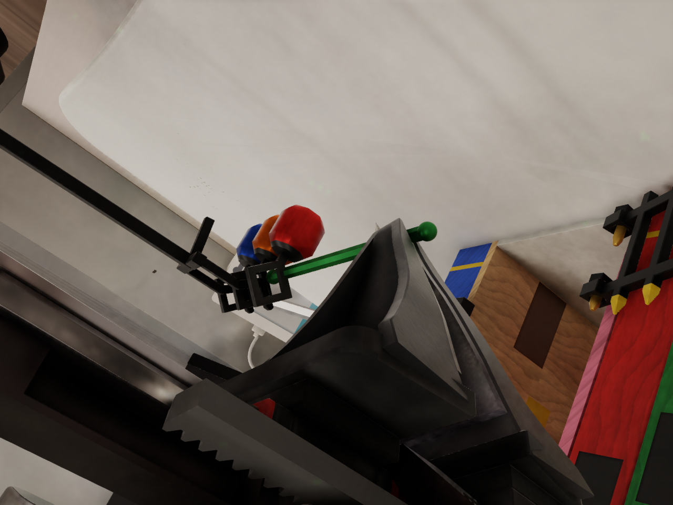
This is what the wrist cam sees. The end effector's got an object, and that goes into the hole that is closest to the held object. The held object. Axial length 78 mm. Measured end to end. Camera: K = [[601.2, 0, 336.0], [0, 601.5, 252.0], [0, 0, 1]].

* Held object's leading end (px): [269, 278]
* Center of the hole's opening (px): [252, 287]
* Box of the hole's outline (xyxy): [239, 273, 266, 301]
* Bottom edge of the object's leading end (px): [271, 284]
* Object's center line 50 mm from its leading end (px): [363, 250]
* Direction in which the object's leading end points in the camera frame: [-0.65, 0.20, 0.74]
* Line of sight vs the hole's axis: 21°
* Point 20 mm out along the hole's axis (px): [273, 281]
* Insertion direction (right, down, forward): [-0.47, 0.14, 0.87]
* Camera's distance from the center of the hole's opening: 22.2 cm
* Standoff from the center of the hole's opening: 5 mm
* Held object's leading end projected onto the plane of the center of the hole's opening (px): [263, 279]
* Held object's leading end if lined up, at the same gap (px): [258, 285]

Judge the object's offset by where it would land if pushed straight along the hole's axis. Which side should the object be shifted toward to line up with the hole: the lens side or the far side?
the lens side

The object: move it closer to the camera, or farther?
Closer

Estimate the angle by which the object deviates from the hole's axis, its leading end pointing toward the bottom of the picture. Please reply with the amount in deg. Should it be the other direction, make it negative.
0

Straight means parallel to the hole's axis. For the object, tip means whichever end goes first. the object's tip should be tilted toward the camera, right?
no

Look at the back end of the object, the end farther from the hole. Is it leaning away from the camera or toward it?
Away
